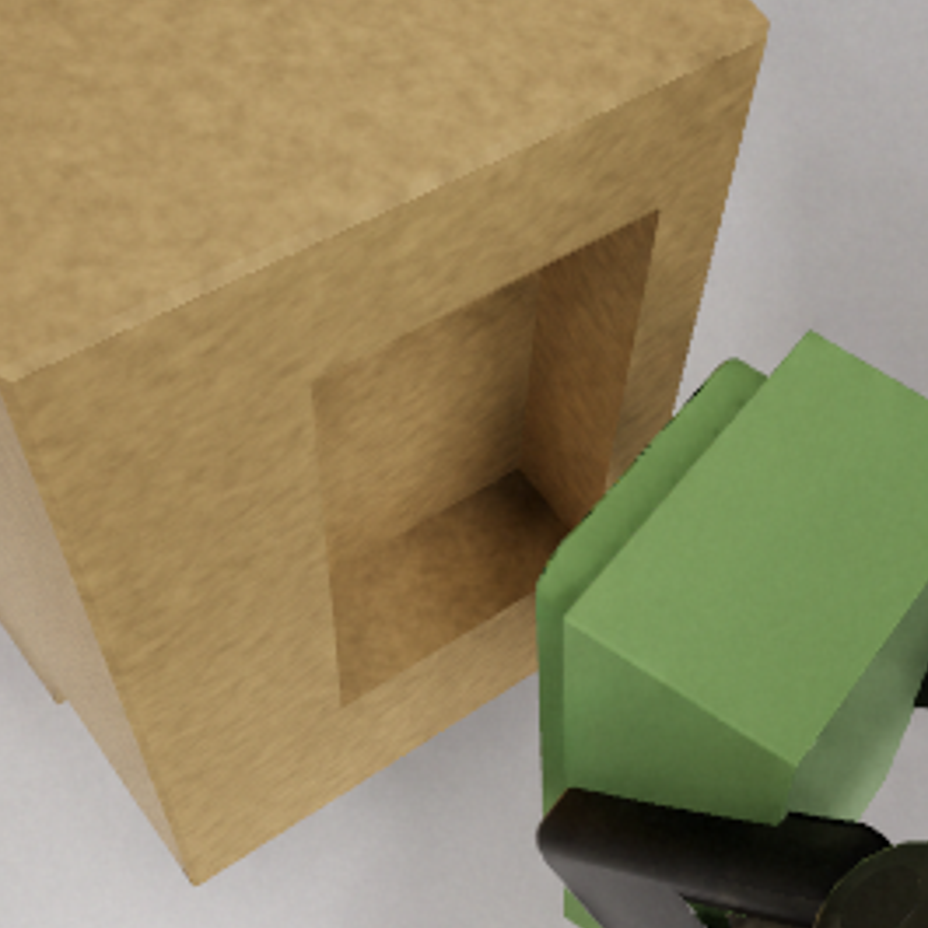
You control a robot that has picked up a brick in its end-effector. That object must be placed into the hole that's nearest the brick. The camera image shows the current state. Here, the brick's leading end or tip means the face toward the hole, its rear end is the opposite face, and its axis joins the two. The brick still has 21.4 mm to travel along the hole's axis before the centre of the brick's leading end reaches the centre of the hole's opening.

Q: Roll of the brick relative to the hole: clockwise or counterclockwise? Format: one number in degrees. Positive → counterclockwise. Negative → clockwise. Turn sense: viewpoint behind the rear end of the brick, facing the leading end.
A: 1
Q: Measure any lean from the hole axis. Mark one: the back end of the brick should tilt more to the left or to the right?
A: left
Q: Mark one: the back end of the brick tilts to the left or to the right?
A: right
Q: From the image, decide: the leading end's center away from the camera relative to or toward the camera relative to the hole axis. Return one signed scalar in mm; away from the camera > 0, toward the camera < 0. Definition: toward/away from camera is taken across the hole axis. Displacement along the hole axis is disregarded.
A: -4.5
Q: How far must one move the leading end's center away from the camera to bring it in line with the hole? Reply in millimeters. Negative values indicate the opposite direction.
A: 4.5
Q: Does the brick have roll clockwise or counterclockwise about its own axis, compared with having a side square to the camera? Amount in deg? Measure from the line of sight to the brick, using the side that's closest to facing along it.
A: clockwise, 24°
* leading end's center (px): [628, 630]
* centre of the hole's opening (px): [481, 488]
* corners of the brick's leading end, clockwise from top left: [739, 339], [692, 668], [541, 861], [531, 573]
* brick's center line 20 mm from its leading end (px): [814, 750]
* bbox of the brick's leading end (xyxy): [531, 339, 739, 861]
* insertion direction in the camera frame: [-0.63, -0.73, 0.25]
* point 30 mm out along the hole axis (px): [671, 730]
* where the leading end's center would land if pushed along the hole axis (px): [491, 458]
